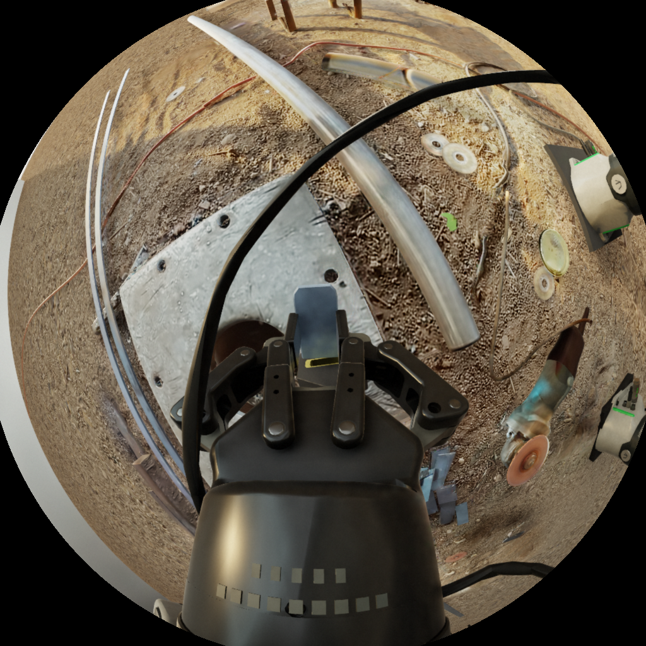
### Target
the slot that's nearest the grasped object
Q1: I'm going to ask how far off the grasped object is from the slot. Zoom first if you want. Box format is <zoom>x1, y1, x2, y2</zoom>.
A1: <zoom>240, 250, 380, 390</zoom>
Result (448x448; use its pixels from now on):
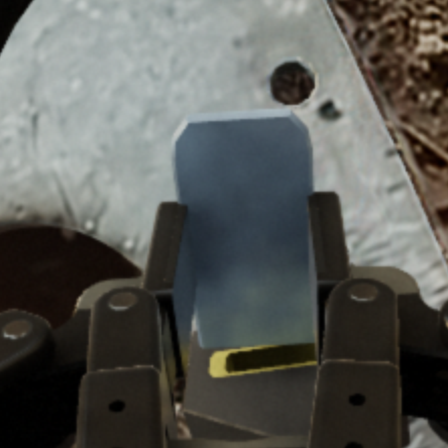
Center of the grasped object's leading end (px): (258, 340)
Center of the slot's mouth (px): (290, 354)
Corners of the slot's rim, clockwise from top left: (225, 353), (354, 334), (358, 355), (224, 373)
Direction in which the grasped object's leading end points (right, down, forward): [0.06, 0.82, 0.58]
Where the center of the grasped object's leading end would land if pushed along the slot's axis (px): (262, 357)

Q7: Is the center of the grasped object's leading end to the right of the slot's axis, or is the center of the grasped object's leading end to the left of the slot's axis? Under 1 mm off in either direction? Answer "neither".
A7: Left

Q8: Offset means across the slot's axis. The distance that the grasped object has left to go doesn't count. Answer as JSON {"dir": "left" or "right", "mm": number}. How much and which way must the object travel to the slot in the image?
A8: {"dir": "right", "mm": 7.3}

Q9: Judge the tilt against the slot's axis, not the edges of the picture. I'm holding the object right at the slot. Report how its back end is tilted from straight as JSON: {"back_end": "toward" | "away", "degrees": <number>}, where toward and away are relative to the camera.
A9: {"back_end": "toward", "degrees": 6}

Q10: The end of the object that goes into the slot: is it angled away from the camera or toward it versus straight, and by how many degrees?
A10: Away from the camera, 6°

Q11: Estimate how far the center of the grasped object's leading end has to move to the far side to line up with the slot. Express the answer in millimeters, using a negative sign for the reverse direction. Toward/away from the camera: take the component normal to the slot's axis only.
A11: -1.2

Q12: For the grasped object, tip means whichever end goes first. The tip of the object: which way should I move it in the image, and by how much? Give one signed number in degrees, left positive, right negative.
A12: -6°

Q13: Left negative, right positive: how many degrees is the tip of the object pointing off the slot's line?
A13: -6°

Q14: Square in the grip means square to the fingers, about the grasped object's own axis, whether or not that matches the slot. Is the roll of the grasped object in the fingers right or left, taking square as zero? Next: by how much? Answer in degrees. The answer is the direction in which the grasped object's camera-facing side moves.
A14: 0°
